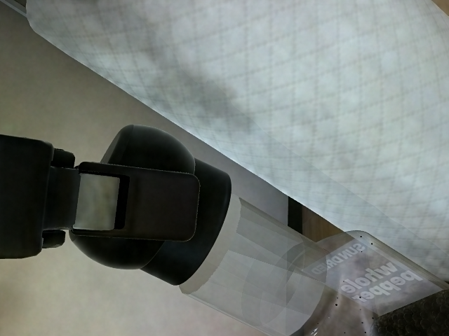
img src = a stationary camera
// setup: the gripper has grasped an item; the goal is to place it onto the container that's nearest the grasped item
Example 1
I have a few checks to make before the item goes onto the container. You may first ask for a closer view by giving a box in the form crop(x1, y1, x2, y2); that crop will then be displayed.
crop(110, 156, 290, 336)
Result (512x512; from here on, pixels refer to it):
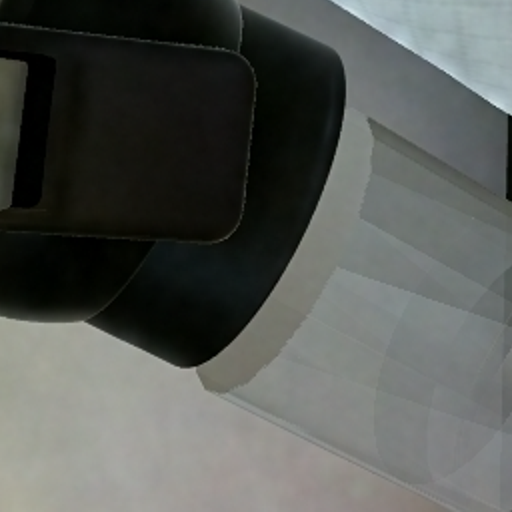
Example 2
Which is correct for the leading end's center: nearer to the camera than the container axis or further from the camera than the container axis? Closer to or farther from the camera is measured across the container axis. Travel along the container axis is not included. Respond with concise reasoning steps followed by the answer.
Leading end at x=251, y=201, container at x=279, y=245
Gap along the axis ≈ 4.9 mm
Pushed straight on, it lands at x=280, y=217
Its miss has a component of 12.1 px further from the camera
Scale that way ≈ 2.45 px/mm
Offset = 12.1 / 2.45 = 4.9 mm
Answer: further
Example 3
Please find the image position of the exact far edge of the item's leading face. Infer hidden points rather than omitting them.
x=207, y=178
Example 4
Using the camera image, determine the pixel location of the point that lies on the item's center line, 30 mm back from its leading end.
x=52, y=106
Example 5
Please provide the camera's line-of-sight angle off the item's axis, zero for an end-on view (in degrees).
71°
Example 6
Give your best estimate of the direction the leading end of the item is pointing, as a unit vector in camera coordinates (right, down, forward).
[0.84, 0.45, 0.31]
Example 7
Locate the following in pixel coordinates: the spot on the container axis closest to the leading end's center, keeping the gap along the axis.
x=248, y=228
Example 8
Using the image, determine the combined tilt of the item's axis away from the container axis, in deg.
4°
